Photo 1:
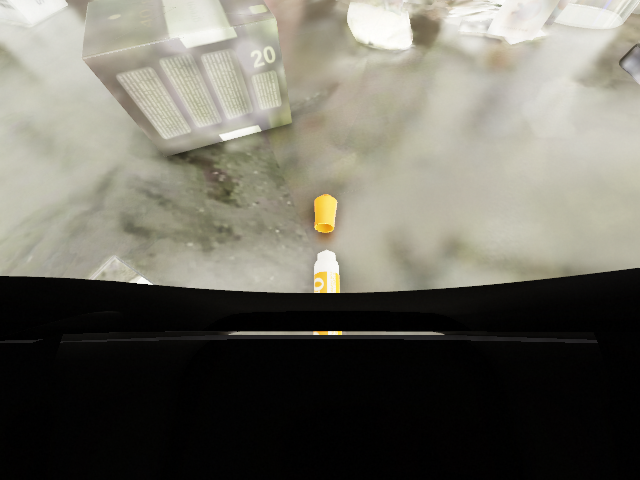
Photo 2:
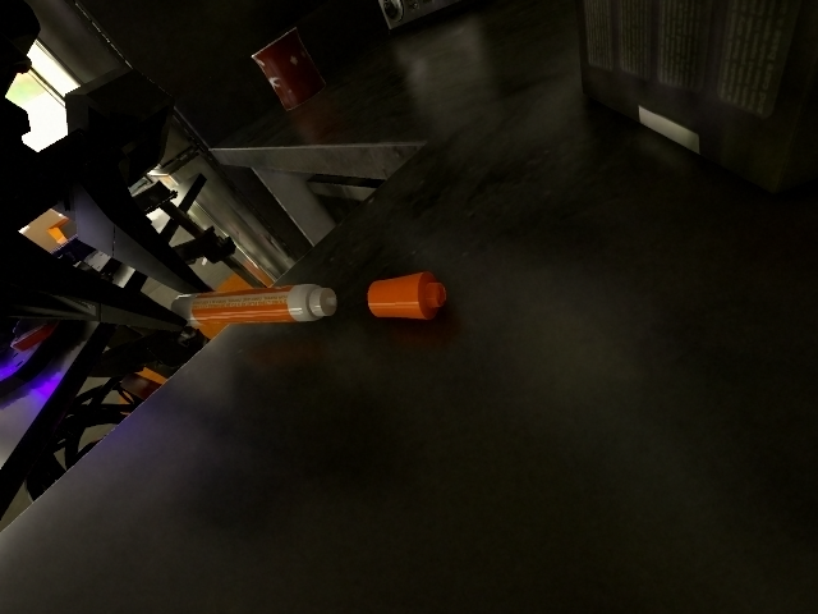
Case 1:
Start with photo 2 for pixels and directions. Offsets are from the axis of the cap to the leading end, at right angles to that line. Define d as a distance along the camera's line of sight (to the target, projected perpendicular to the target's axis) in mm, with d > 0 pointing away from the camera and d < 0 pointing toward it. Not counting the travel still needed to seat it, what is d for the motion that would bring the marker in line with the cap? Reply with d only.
3.9
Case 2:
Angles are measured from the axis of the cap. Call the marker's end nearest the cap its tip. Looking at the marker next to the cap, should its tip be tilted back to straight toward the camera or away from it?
Its tip should be tilted back toward the camera.
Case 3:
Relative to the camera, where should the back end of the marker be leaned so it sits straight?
Away from the camera
